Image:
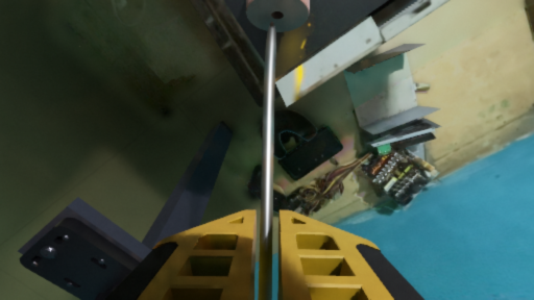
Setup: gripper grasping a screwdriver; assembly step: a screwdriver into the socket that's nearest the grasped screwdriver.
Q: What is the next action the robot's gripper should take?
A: Swing the screwdriver's back end 12 degrees farther from the camera, pivoting on its leading end. Shift the screwdriver 2 mm right and 2 mm closer to the camera. Then guide it straight in.
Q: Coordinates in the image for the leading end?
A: (272, 22)
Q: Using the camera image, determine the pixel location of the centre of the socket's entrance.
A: (277, 15)
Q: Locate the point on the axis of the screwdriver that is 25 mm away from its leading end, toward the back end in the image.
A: (271, 67)
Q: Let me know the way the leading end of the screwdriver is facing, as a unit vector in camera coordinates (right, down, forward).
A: [0.03, -0.96, 0.28]
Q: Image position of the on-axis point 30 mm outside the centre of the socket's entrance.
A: (274, 76)
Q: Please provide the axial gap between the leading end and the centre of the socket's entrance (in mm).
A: 3
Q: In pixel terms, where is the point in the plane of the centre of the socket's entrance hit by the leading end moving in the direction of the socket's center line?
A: (272, 17)
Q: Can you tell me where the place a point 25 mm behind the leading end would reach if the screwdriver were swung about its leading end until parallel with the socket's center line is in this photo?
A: (270, 73)
